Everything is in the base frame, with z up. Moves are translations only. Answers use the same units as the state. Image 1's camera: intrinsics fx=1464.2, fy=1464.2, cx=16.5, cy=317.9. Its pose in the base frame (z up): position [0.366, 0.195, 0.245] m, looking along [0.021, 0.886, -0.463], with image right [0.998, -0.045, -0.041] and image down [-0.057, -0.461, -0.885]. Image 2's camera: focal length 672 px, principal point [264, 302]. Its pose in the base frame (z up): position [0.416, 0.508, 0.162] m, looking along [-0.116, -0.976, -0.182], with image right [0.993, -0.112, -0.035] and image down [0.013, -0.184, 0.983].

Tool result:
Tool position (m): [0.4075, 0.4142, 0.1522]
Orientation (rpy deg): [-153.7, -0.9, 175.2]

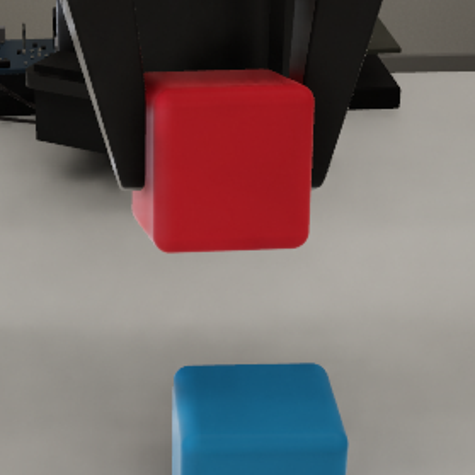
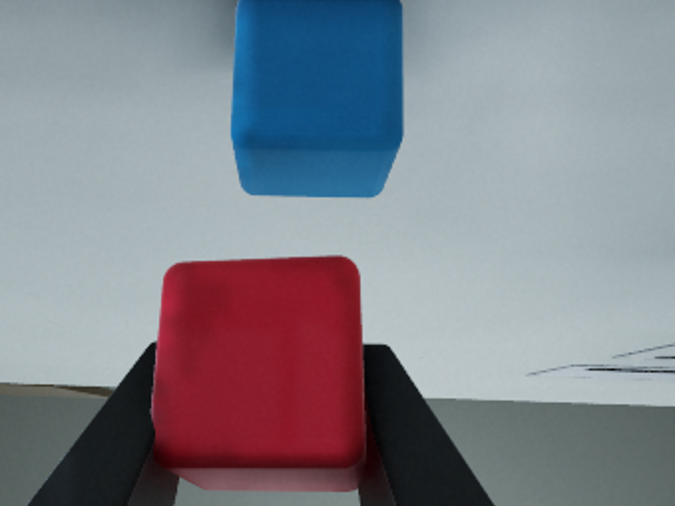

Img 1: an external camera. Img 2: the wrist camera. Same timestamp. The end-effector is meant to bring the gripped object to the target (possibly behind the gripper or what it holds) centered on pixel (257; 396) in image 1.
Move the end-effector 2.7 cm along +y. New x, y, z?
[0.4075, 0.4412, 0.1522]
